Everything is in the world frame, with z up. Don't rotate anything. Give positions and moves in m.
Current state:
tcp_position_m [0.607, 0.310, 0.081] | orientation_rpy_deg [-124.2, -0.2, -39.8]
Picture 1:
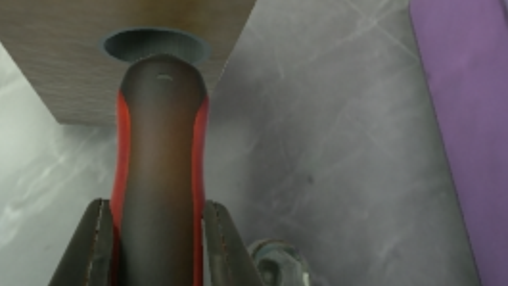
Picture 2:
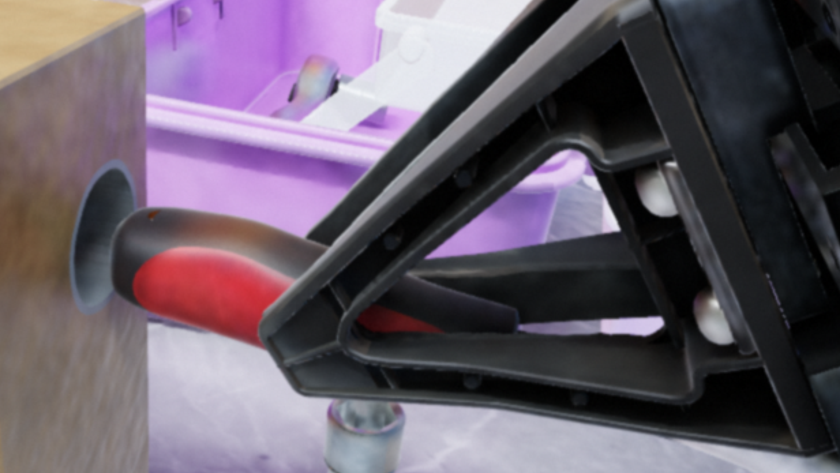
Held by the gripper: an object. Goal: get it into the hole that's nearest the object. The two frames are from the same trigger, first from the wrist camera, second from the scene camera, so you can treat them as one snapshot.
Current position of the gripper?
[0.607, 0.310, 0.081]
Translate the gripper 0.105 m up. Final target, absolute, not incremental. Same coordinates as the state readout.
[0.607, 0.310, 0.186]
